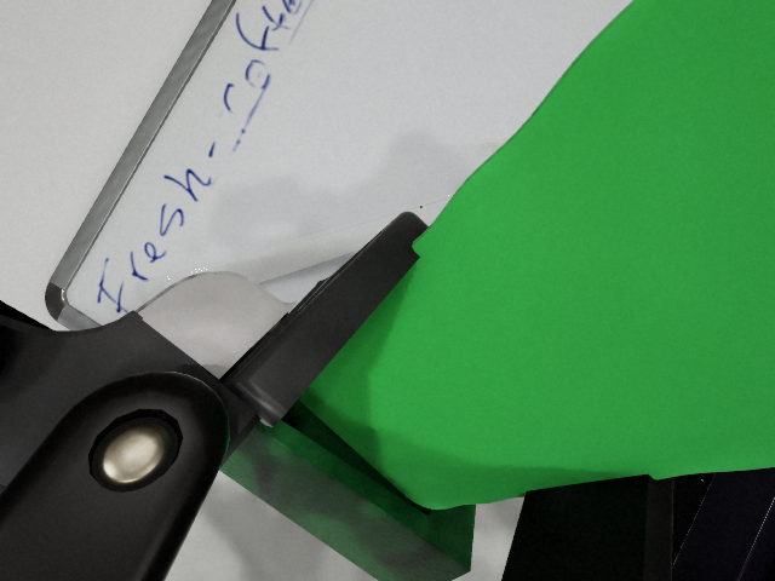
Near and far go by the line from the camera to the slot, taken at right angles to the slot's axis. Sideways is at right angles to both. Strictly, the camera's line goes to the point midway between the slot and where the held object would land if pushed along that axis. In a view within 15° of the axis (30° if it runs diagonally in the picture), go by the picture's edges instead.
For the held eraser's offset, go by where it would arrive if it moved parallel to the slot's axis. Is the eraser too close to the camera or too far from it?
Too close
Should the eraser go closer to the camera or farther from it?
Farther
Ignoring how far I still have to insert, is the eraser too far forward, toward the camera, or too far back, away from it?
It's too far forward.
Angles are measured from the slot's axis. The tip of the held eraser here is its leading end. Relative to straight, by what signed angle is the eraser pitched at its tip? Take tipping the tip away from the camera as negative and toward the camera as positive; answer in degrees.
-6°
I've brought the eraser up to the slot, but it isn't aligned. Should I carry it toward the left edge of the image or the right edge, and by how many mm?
The right edge, 0.9 mm
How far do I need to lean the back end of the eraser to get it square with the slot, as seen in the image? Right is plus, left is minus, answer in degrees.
-15°
